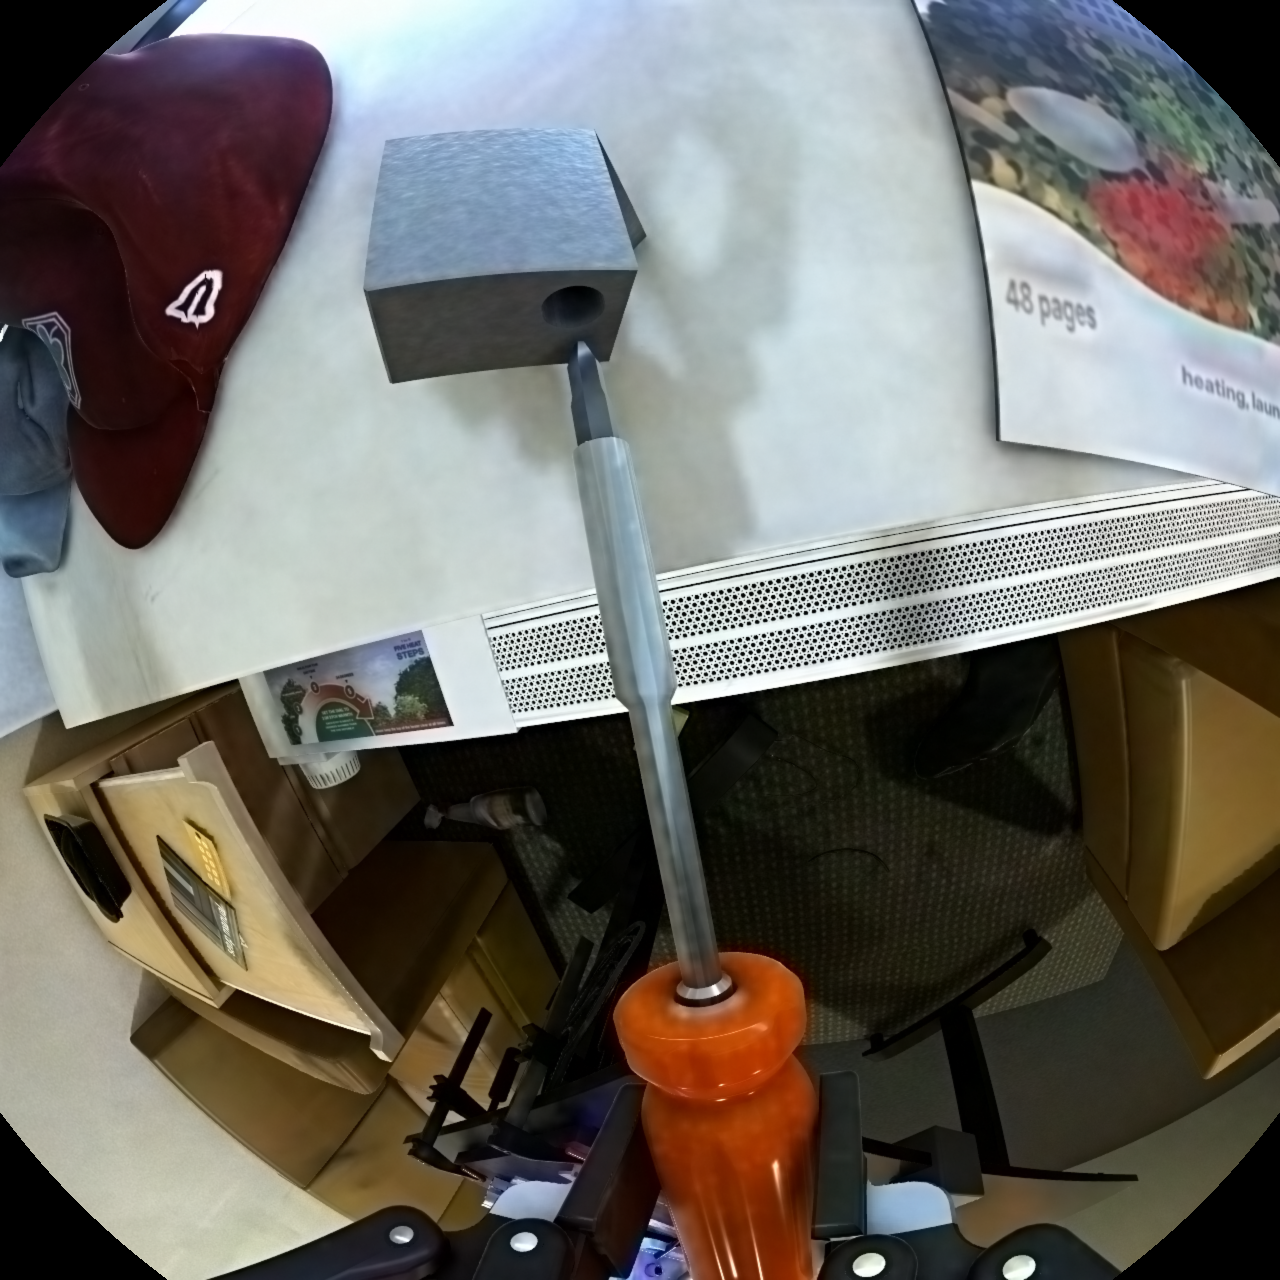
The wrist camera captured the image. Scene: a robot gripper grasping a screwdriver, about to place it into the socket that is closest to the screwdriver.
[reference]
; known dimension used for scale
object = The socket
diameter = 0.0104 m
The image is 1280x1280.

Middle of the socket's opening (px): [573, 307]
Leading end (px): [580, 344]
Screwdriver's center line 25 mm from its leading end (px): [604, 470]
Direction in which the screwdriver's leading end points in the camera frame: [-0.19, -0.98, 0.12]
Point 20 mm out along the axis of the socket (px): [593, 408]
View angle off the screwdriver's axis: 52°
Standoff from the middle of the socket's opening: 1 mm
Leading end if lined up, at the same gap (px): [574, 313]
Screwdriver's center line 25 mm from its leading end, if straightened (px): [604, 470]
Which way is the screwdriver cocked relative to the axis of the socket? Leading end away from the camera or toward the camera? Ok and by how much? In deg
0°
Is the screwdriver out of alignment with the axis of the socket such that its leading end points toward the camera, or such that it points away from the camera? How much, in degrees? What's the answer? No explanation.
0°
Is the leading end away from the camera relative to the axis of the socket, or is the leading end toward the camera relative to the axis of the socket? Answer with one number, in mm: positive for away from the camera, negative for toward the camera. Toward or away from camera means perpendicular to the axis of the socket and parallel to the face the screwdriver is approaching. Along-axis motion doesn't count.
8
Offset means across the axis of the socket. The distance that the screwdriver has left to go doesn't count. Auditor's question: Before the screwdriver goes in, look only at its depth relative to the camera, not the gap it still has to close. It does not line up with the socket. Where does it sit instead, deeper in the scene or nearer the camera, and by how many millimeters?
Deeper in the scene, 8 mm
